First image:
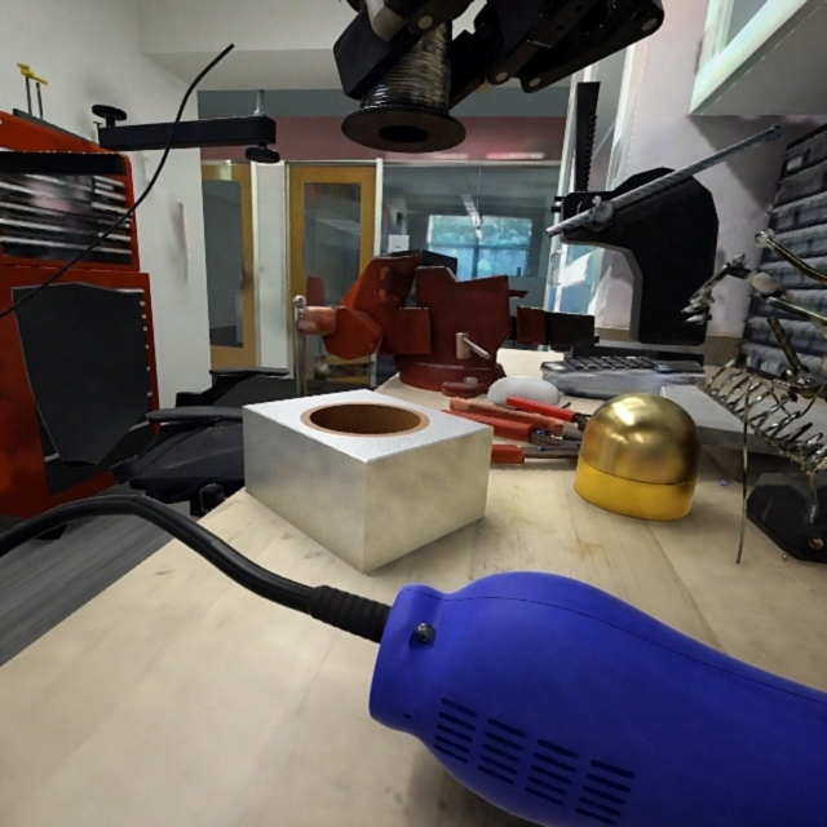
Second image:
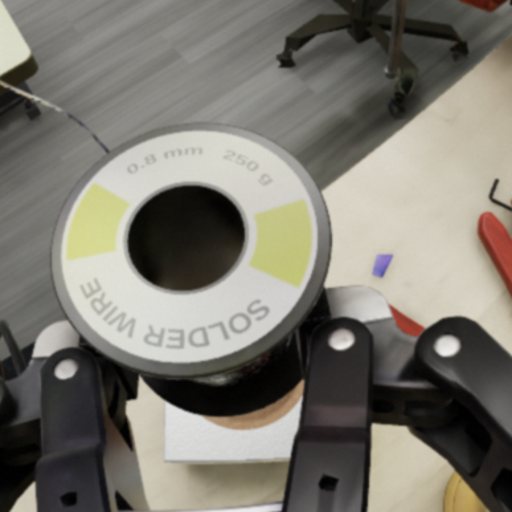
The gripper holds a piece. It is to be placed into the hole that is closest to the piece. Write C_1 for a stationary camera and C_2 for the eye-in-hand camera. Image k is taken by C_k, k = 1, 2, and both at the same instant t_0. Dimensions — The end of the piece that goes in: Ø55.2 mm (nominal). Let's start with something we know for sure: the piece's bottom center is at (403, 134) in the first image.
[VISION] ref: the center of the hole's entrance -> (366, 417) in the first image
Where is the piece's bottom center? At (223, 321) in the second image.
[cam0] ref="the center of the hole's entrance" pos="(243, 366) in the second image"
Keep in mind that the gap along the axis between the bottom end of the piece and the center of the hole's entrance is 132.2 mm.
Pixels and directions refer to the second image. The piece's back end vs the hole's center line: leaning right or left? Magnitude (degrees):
0°
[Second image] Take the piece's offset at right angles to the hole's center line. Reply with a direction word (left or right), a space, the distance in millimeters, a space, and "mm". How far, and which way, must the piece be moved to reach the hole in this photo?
left 6.0 mm
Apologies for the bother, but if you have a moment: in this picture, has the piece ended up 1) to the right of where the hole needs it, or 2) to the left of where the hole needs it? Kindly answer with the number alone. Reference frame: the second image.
1
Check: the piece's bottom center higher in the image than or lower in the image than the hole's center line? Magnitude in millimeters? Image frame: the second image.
12.3 mm lower
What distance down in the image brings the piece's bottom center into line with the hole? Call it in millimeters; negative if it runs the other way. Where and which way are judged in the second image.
-12.3
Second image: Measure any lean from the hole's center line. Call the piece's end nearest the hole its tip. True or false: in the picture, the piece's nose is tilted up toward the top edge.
False
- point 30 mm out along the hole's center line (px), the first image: (367, 360)
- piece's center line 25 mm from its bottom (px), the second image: (210, 290)
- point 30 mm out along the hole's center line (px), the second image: (237, 354)
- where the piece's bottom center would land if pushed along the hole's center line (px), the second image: (256, 388)
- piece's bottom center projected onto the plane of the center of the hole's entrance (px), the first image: (390, 421)
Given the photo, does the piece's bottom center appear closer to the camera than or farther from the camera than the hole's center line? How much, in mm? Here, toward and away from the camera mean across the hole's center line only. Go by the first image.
5.3 mm closer
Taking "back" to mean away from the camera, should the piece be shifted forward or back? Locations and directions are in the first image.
back
